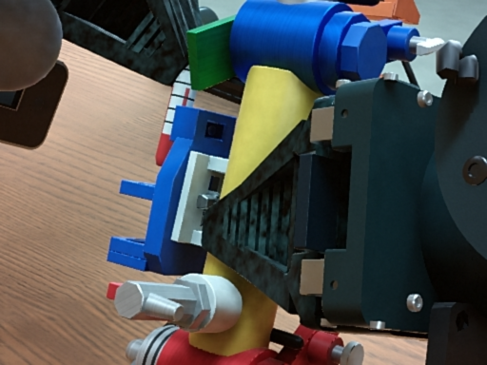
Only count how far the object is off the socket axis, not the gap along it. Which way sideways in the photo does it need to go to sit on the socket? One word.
left

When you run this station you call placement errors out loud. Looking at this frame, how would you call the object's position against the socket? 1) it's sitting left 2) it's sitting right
2

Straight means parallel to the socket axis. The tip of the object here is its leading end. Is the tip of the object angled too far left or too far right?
Too far left

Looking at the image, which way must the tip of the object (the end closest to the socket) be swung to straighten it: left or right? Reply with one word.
right
